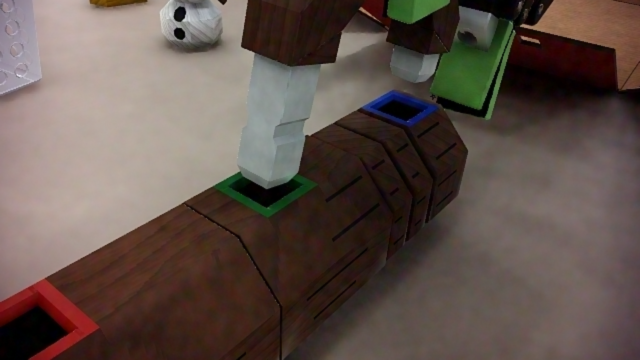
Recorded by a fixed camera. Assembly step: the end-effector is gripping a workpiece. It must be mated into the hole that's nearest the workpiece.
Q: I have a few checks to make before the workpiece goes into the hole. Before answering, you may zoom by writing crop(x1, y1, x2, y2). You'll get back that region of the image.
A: crop(160, 0, 430, 270)
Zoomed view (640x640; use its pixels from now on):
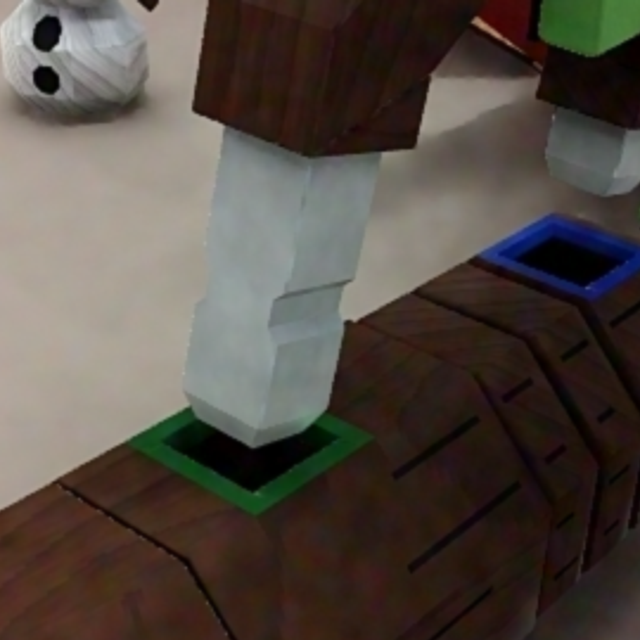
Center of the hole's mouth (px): (250, 439)
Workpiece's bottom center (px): (249, 426)
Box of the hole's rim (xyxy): [165, 394, 334, 489]
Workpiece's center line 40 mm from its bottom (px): (316, 73)
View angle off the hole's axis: 56°
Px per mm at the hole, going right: 8.5
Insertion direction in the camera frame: [-0.05, 0.83, 0.55]
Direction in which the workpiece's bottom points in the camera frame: [-0.21, 0.89, 0.40]
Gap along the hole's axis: 5.1 mm
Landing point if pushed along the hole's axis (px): (250, 463)
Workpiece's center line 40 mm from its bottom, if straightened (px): (248, 81)

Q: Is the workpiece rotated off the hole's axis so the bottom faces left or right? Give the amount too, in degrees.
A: Left, 10°

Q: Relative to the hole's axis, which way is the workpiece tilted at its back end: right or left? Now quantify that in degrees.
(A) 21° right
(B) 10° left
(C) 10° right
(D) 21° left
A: C

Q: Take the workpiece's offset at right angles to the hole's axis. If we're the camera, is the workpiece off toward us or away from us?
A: toward us

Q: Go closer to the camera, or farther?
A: Farther.

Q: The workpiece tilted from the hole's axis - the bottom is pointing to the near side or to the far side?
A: Near side

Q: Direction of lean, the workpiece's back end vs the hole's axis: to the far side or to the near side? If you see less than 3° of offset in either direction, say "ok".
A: Far side
